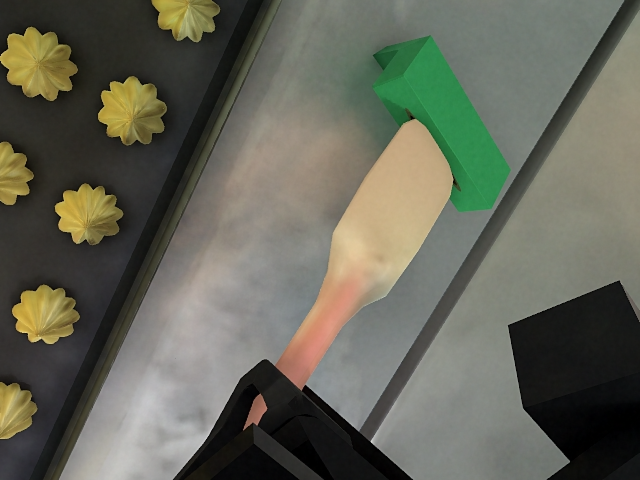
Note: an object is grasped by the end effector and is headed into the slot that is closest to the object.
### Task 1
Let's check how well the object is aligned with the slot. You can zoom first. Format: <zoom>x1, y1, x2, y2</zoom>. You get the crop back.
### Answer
<zoom>200, 40, 590, 430</zoom>
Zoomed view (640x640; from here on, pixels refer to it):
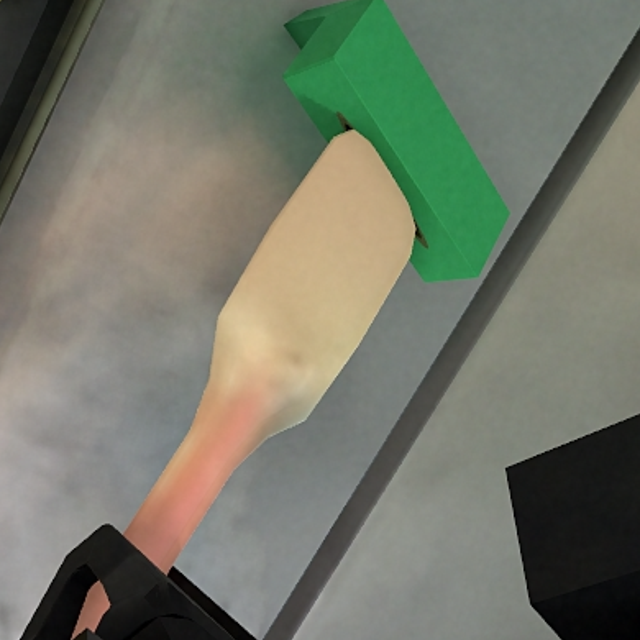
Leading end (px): (389, 174)
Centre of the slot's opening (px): (384, 183)
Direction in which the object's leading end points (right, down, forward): [0.52, -0.73, 0.45]
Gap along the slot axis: 0.5 mm
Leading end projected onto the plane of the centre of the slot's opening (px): (390, 173)
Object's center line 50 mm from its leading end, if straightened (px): (322, 287)
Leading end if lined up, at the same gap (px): (384, 184)
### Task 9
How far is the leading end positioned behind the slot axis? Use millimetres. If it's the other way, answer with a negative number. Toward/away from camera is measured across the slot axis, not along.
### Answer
-5.4
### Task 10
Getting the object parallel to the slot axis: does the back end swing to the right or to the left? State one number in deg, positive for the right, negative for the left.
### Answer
+1
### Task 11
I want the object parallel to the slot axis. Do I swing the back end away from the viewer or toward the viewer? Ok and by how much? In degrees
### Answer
Away, 1°
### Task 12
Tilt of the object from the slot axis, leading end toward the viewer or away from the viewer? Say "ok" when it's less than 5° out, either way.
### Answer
ok
